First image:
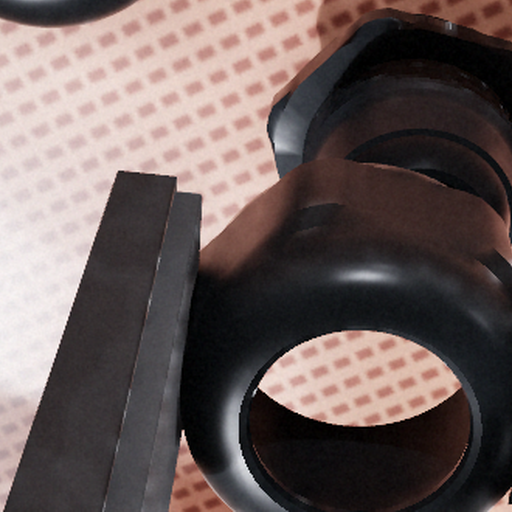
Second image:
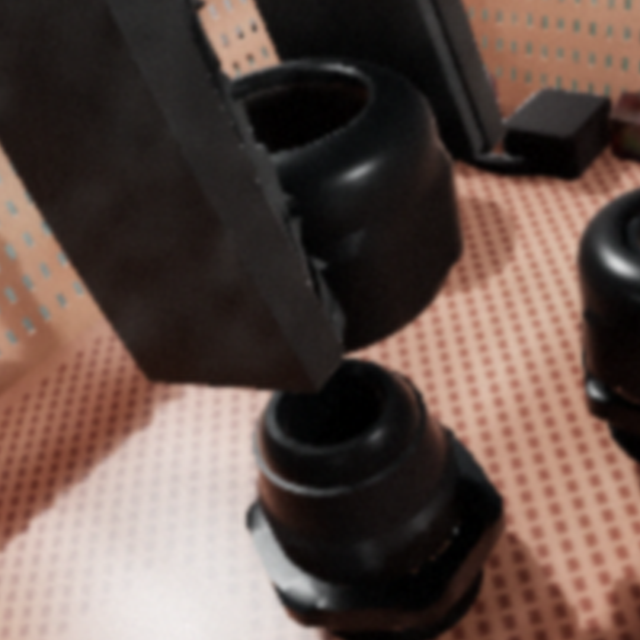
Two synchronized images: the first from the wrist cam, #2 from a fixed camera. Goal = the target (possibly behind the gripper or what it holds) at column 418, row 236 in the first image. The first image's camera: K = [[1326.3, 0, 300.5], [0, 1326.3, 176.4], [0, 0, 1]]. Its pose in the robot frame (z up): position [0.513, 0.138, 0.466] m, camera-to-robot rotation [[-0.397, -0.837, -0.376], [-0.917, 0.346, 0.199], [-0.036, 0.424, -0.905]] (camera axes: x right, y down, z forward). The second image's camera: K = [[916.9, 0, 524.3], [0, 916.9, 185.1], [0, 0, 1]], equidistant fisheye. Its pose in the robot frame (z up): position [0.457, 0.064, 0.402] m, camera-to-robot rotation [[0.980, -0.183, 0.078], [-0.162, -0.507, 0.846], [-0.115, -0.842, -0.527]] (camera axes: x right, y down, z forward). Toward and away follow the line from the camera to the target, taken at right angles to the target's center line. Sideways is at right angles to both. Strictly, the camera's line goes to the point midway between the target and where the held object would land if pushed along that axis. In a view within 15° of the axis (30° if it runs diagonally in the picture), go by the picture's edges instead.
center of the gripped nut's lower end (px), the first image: (358, 307)
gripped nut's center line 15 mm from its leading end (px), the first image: (359, 372)
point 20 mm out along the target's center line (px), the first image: (425, 314)
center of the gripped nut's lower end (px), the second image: (320, 272)
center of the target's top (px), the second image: (330, 403)
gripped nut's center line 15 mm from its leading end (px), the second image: (297, 183)
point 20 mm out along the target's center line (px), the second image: (294, 298)
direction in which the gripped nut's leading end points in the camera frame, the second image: [0.08, 0.84, 0.54]
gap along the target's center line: 18.4 mm
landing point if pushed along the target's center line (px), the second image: (349, 367)
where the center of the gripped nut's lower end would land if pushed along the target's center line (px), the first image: (358, 236)

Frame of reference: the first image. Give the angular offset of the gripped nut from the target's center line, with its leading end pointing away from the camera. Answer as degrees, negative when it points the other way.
2

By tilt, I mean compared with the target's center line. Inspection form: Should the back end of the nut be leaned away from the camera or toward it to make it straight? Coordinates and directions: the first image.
The back end should be leaned 2° away from the camera.
